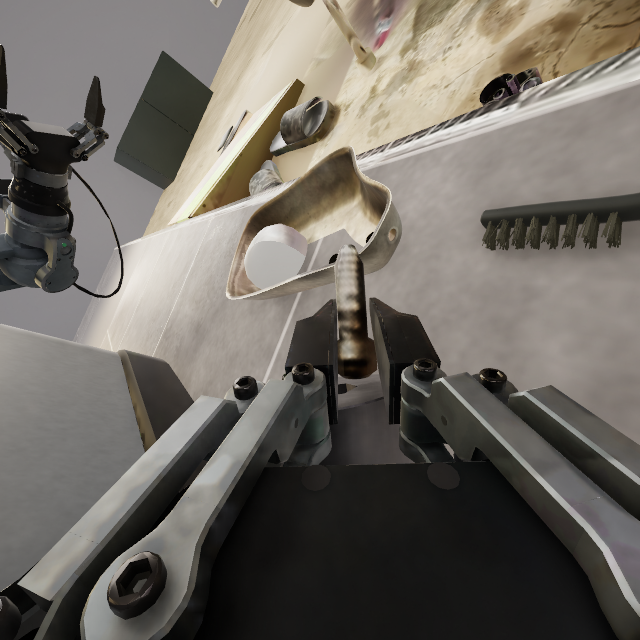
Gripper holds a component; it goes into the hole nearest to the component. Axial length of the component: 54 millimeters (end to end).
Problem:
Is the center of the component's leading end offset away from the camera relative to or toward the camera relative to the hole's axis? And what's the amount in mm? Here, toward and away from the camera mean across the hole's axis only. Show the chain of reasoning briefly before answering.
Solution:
Leading end at [356, 376], hole at [332, 389]
Gap along the axis ≈ 4.3 mm
Pushed straight in, it lands at [357, 386]
Its miss has a component of 0.7 px toward the camera
Scale that way ≈ 0.5 px/mm
Offset = 0.7 / 0.5 = 1.4 mm
Answer: toward, 1.4 mm

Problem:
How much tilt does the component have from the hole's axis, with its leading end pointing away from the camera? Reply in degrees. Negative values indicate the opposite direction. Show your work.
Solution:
If it were straight, the component would be seen about 80° from end-on
It's seen about 75° from end-on
Its tail end leans 80 - 75 = 5° toward the camera, so its leading end points away from the camera
Answer: 5

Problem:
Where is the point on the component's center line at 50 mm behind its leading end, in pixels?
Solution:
[348, 256]

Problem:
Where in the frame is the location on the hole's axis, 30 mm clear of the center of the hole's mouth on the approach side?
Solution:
[321, 320]

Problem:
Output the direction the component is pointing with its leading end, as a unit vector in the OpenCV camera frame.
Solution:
[0.07, 0.99, 0.07]

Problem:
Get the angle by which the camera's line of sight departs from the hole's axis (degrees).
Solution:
78°
